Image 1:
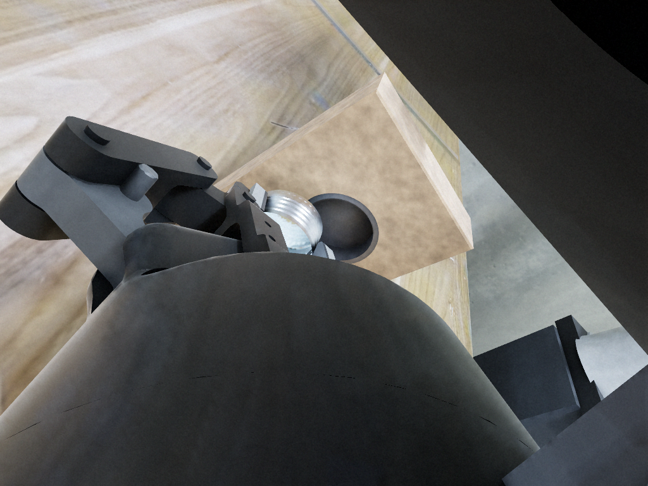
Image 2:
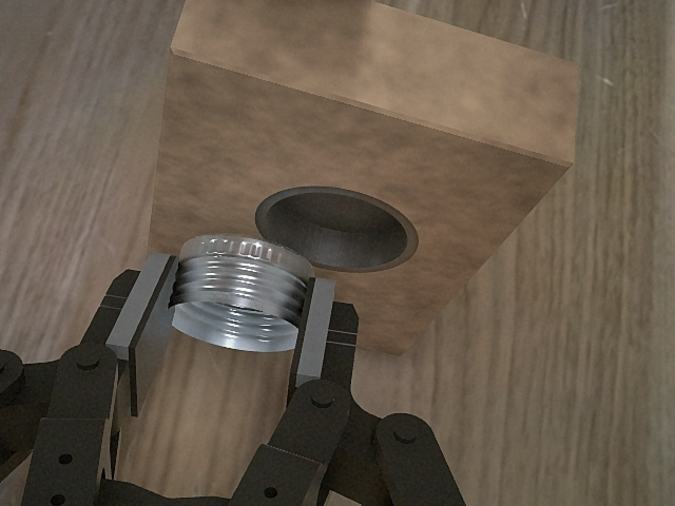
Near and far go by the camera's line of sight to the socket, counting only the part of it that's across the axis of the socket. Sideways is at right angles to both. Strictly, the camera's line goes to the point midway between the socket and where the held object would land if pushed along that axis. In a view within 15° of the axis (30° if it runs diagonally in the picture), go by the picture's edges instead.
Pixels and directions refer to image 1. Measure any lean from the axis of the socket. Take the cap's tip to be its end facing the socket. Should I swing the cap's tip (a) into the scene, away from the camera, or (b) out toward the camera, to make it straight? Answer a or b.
a
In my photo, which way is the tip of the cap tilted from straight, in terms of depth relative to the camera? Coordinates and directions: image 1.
Toward the camera
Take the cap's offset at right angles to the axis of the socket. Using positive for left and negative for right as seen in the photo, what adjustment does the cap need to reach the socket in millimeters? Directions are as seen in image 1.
-23 mm
